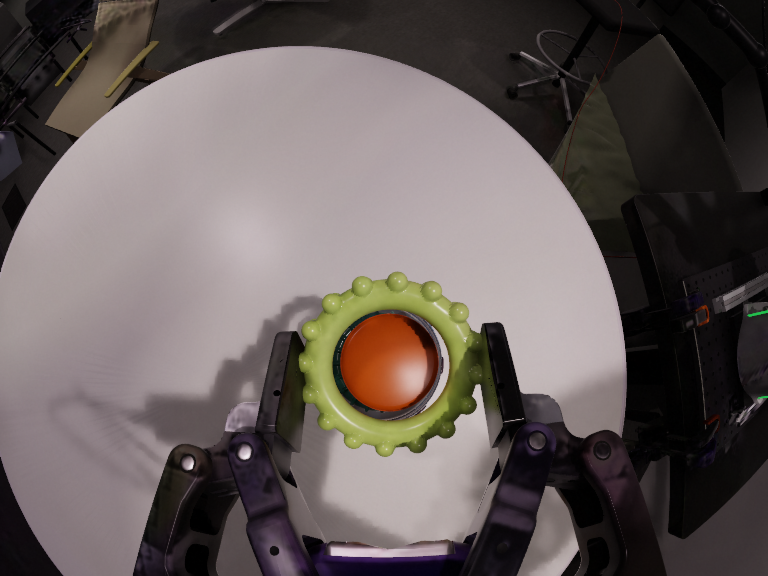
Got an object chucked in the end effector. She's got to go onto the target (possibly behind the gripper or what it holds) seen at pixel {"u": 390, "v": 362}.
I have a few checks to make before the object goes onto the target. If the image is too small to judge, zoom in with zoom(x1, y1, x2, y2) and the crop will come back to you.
zoom(250, 200, 510, 460)
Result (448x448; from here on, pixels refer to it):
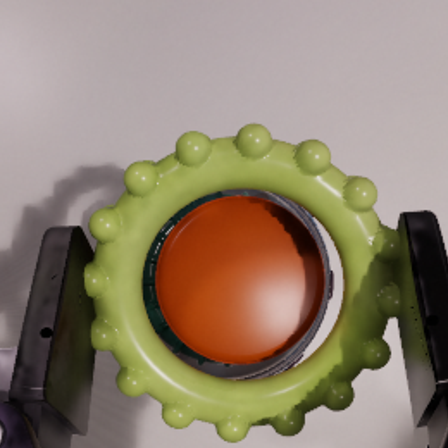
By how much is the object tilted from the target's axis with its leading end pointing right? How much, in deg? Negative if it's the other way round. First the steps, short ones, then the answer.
Leading end at [243, 280]
10 mm back along its center line: [242, 293]
If it were straight, that would be at [247, 280]
The difference has a component of 4.5 px left
At about 4.97 px/mm, that's 4.5 / 4.97 = 0.9 mm
Its tail end leans asin(0.9 / 10) = 5° that way, so its leading end points right
Answer: 5
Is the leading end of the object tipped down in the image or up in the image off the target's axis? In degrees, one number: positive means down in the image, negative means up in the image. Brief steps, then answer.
Leading end at [243, 280]
10 mm back along its center line: [242, 293]
If it were straight, that would be at [247, 280]
The difference has a component of 12.5 px down in the image
At about 4.94 px/mm, that's 12.5 / 4.94 = 2.5 mm
Its tail end leans asin(2.5 / 10) = 14° that way, so its leading end points up in the image
Answer: -14
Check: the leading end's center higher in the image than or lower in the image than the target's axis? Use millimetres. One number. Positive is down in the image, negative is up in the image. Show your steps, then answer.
Leading end at [243, 280], target at [242, 280]
Gap along the axis ≈ 8.0 mm
Pushed straight on, it lands at [240, 280]
Its miss has a component of 0.3 px down in the image
Scale that way ≈ 4.31 px/mm
Offset = 0.3 / 4.31 = 0.1 mm
Answer: 0.1
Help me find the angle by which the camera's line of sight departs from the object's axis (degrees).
15 degrees
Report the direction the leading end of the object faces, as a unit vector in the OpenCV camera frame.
[0.03, -0.04, 1.00]
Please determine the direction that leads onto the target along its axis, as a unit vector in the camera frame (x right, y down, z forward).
[-0.06, 0.21, 0.98]
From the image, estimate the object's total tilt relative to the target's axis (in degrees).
16 degrees
